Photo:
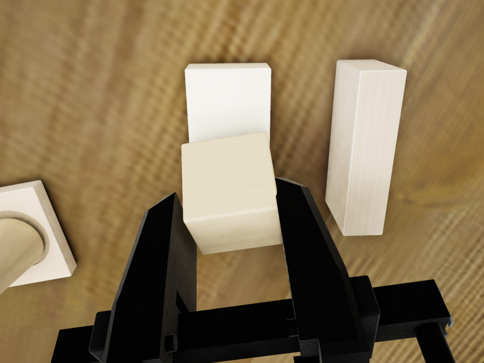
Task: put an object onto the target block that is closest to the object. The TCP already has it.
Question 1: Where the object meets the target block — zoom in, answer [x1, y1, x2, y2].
[70, 30, 360, 320]
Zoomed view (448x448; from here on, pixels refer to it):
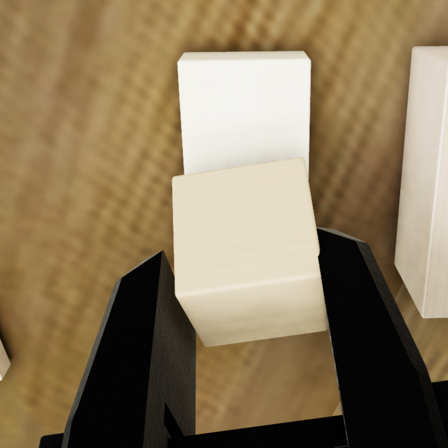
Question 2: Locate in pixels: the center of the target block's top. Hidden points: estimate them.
[246, 187]
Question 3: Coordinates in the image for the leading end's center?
[246, 202]
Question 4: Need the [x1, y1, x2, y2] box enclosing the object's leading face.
[171, 154, 311, 241]
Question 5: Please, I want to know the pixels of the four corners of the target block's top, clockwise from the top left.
[176, 59], [311, 58], [306, 294], [191, 297]
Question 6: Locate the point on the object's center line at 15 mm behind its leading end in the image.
[252, 259]
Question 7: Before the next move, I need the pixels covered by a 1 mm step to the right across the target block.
4.1
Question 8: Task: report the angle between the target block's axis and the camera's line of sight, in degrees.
19°
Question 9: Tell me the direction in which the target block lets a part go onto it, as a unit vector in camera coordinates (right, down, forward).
[-0.03, -0.40, 0.92]
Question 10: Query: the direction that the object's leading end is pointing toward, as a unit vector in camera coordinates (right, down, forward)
[-0.10, -0.85, 0.51]
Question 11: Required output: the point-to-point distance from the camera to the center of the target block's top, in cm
15.0 cm
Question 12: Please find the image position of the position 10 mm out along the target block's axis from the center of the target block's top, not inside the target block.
[247, 201]
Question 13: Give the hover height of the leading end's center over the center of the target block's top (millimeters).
10 mm
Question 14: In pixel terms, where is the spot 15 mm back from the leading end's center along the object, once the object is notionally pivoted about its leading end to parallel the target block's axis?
[247, 227]
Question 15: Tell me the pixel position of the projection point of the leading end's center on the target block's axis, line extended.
[247, 202]
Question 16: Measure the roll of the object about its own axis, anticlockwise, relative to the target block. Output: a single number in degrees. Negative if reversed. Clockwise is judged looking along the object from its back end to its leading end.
+9
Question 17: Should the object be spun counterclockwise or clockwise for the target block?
Clockwise
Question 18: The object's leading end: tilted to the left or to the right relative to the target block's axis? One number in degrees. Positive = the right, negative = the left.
-4
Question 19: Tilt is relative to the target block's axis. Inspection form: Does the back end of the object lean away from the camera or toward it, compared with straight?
The back end leans 35° away from the camera.
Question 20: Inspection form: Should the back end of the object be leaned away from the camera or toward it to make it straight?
The back end should be leaned 35° toward the camera.
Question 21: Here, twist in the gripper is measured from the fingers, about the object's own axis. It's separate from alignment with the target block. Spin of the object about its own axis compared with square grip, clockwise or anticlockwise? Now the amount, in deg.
clockwise, 1°
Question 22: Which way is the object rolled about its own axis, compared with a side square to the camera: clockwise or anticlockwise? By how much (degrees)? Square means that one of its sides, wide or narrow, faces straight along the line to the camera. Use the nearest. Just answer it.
anticlockwise, 5°
